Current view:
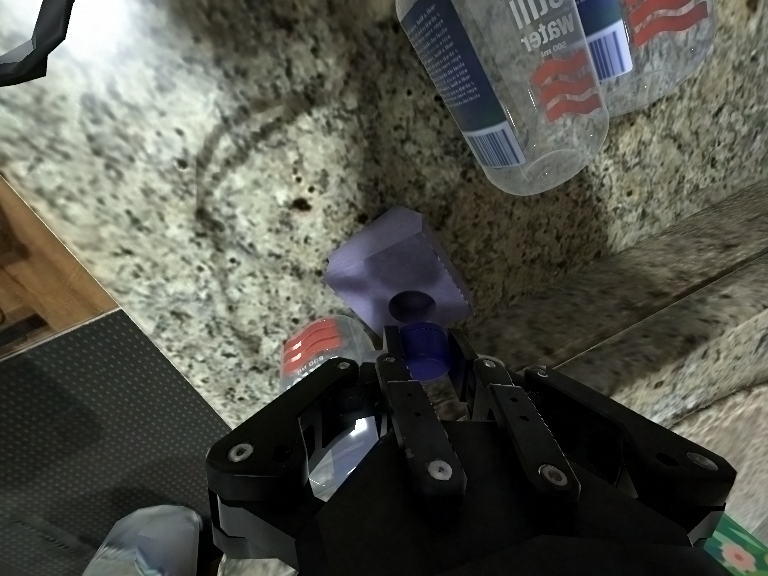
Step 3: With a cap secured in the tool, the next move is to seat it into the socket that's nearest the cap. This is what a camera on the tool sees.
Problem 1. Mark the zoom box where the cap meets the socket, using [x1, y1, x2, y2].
[350, 240, 500, 390]
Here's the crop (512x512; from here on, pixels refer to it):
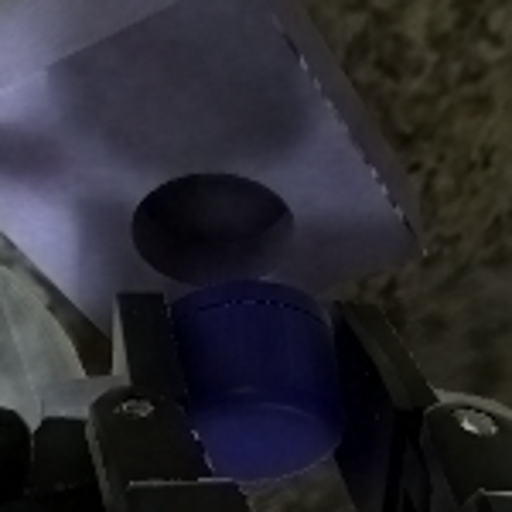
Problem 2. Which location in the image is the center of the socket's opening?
(212, 233)
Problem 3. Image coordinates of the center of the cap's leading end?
(241, 332)
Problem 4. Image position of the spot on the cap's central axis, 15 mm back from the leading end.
(249, 413)
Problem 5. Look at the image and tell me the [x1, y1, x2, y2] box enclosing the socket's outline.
[131, 172, 296, 287]
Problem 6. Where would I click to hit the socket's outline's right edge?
(296, 234)
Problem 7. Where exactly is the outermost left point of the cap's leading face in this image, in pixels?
(153, 335)
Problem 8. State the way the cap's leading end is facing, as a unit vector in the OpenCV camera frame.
[0.01, -0.72, 0.69]
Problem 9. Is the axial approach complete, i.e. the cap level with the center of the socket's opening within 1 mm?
no
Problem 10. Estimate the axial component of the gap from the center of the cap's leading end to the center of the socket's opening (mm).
31.6
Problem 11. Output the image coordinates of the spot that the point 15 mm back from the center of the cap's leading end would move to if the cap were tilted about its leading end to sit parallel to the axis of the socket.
(242, 409)
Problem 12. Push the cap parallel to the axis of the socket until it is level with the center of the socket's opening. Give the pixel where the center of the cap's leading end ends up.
(240, 199)
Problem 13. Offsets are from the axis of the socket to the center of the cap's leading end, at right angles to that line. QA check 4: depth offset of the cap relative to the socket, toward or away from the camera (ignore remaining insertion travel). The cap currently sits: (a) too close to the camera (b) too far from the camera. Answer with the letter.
a
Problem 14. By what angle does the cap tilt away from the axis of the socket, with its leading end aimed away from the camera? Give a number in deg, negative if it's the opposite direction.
-4
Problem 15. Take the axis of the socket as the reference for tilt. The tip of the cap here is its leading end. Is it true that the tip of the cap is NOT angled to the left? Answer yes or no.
no
